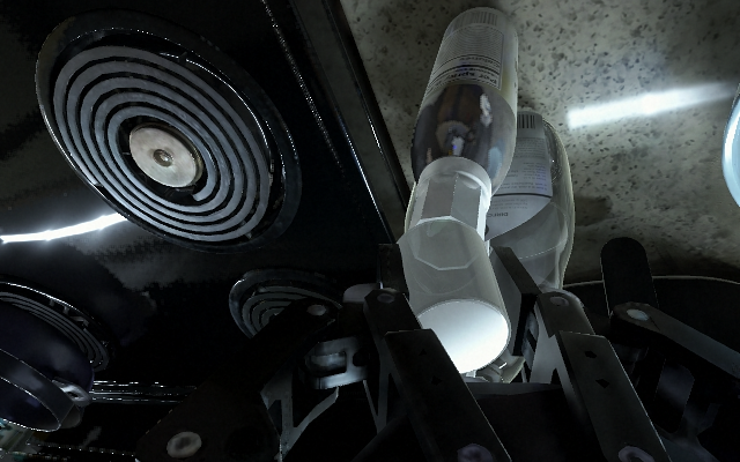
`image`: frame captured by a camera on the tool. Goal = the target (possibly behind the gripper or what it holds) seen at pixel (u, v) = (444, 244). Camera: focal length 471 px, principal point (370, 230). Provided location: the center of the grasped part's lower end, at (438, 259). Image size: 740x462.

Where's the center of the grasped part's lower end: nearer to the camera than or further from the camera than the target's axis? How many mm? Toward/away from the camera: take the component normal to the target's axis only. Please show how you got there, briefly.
Leading end at (438, 259), target at (444, 244)
Gap along the axis ≈ 10.0 mm
Pushed straight on, it lands at (441, 241)
Its miss has a component of 2.3 px nearer to the camera
Scale that way ≈ 1.85 px/mm
Offset = 2.3 / 1.85 = 1.2 mm
Answer: 1.2 mm nearer

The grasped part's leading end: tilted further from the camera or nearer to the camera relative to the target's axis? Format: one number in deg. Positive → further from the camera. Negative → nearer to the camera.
10

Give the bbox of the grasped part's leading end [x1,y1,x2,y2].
[391, 219, 485, 295]

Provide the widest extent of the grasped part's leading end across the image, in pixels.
96

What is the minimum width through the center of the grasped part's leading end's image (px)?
75

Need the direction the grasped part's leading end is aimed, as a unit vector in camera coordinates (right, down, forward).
[-0.02, -0.55, 0.84]

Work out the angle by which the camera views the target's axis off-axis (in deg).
44

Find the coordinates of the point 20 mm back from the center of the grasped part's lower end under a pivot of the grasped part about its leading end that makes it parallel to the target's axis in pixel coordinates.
(431, 300)

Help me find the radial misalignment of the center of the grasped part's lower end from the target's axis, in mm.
1.7
